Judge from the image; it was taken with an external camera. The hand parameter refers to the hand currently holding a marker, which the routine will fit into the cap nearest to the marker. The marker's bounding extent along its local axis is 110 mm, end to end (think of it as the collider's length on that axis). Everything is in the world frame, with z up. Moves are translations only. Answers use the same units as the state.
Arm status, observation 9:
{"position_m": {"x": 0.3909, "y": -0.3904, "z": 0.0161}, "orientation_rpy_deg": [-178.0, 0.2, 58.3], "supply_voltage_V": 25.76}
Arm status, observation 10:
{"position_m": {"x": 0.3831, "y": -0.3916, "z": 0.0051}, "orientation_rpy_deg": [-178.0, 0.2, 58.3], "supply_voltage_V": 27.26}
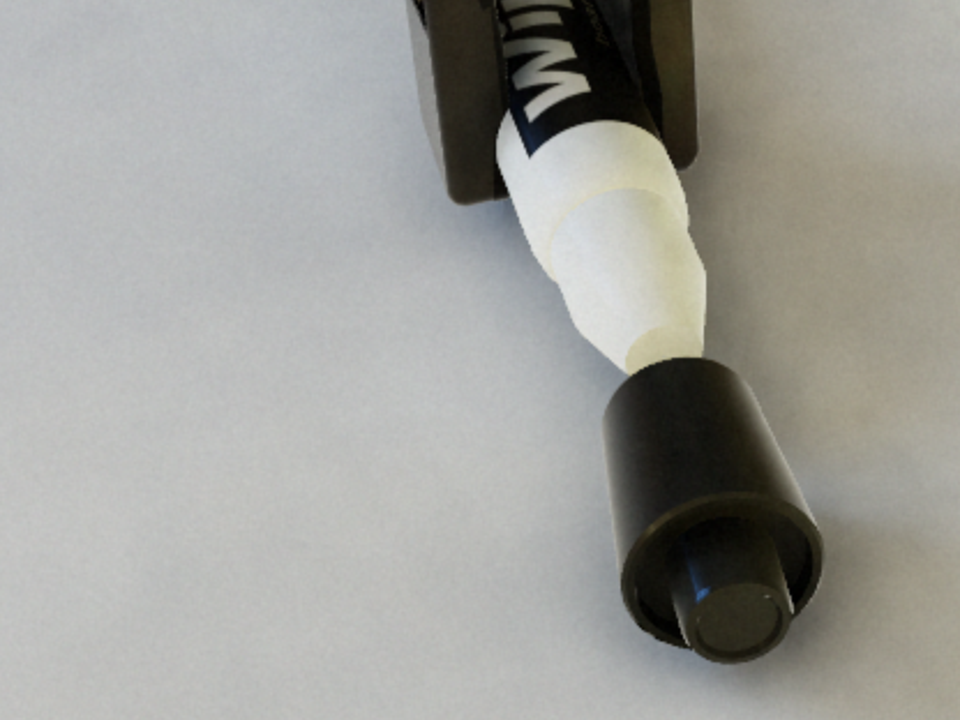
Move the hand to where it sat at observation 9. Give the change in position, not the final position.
{"x": 0.0078, "y": 0.0012, "z": 0.0110}

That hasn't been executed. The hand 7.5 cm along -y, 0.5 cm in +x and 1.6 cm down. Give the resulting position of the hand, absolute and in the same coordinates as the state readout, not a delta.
{"x": 0.3881, "y": -0.4666, "z": -0.0109}
